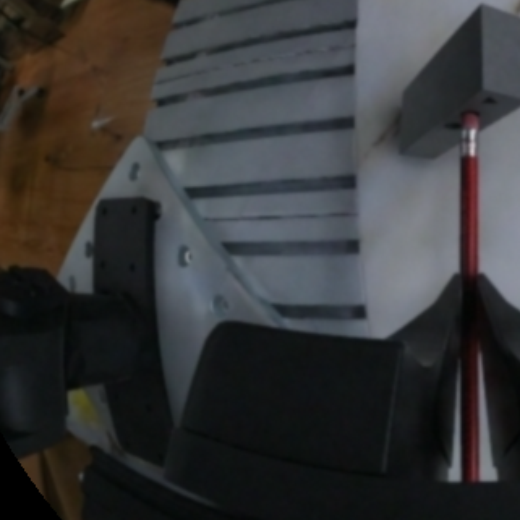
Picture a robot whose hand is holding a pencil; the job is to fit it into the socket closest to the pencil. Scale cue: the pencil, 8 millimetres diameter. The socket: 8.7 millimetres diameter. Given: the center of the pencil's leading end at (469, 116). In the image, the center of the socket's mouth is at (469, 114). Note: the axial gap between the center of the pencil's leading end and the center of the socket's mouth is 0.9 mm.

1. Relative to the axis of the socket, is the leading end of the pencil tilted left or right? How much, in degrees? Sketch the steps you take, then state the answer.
Leading end at (469, 116)
50 mm back along its center line: (468, 231)
If it were straight, that would be at (470, 232)
The difference has a component of 1.4 px left
At about 2.52 px/mm, that's 1.4 / 2.52 = 0.6 mm
Its rear end leans asin(0.6 / 50) = 1° that way, so its leading end points right
=> right, 1°

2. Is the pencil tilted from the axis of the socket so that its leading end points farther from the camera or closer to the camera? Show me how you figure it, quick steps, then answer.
If it were straight, the pencil would be seen about 68° from end-on
It's seen about 64° from end-on
Its rear end leans 68 - 64 = 4° closer to the camera, so its leading end points farther from the camera
=> farther

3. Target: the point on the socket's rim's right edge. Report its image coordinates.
(480, 114)

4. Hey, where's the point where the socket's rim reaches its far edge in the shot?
(469, 118)

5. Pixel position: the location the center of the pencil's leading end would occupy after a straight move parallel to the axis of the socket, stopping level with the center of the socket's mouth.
(469, 114)
